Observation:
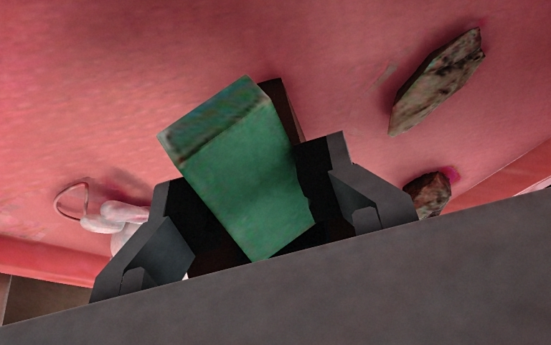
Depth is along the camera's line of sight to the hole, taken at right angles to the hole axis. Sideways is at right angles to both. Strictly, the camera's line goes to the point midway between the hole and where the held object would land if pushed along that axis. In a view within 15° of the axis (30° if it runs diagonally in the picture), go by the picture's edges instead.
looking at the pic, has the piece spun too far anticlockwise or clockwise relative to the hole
anticlockwise

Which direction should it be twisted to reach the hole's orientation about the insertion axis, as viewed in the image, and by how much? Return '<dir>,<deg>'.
clockwise,26.6

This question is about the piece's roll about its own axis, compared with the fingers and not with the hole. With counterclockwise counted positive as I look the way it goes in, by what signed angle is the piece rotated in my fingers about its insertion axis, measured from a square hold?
24.6°
